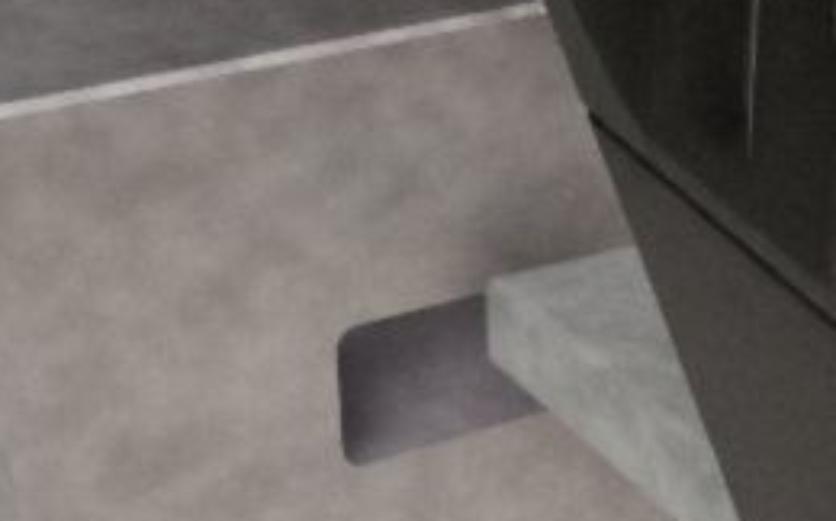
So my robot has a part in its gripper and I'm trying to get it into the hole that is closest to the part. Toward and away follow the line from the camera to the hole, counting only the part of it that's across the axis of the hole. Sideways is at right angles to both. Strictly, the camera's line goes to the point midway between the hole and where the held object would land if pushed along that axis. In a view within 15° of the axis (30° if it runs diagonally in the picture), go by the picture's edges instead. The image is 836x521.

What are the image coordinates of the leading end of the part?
[583, 294]
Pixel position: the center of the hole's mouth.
[476, 364]
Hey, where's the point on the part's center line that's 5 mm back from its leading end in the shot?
[623, 325]
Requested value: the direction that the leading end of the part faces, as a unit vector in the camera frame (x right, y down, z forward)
[-0.61, -0.40, 0.68]
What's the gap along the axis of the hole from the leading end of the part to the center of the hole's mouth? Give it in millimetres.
4.6 mm
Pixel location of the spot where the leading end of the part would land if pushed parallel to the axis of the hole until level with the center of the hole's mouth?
[548, 261]
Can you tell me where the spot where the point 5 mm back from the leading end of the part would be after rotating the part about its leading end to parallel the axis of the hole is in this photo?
[623, 332]
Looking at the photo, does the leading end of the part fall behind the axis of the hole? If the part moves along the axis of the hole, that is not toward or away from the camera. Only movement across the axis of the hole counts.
No
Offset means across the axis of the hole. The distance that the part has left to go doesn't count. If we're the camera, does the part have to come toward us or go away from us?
away from us
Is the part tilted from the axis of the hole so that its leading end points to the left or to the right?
Left
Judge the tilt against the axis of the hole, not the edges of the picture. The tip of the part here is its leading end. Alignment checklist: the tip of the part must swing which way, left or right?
right
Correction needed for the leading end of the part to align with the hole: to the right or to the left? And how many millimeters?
7.9 mm left
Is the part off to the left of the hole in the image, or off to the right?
It's off to the right.
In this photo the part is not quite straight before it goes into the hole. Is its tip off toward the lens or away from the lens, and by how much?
Away from the lens, 4.6°
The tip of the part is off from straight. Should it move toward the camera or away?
toward
